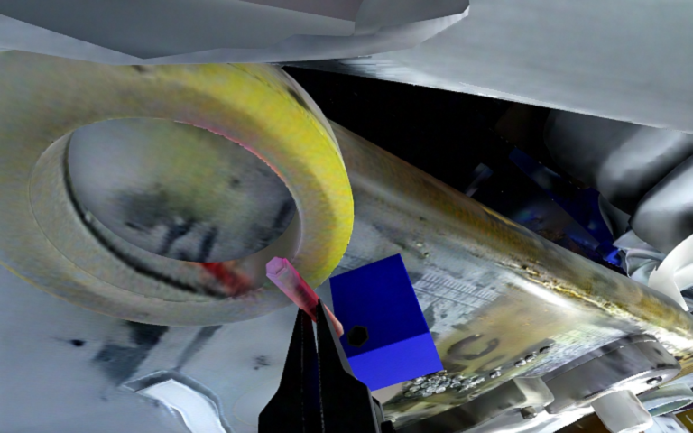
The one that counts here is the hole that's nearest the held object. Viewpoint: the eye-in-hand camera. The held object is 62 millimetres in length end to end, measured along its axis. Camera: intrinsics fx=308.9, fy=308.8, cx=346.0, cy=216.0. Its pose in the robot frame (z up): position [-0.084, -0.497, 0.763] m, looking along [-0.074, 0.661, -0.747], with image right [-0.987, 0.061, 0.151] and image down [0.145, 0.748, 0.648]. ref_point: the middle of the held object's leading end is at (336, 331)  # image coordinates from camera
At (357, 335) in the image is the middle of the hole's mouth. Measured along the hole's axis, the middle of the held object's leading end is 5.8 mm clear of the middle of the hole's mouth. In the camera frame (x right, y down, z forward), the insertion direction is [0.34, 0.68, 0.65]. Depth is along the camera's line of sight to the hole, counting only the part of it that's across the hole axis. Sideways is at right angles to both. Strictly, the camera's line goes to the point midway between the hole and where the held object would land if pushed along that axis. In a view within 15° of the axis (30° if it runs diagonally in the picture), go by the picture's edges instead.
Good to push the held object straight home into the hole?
Not yet. Tilt the held object's tail end 10° away from the camera, pivoting on its leading end. Move the held object 5.9 mm right and 4.8 mm towards the camera. Then slide it straight in.
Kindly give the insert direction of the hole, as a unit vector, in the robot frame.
[-0.28, 0.96, 0.00]
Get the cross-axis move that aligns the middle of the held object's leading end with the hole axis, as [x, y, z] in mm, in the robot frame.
[-7.1, -2.1, 1.7]
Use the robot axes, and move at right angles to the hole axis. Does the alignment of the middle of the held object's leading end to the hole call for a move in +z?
yes
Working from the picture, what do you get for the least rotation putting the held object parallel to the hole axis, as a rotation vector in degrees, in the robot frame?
[9, 3, 4]
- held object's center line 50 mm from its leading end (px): (292, 284)
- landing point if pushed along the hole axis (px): (341, 337)
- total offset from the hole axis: 7.6 mm
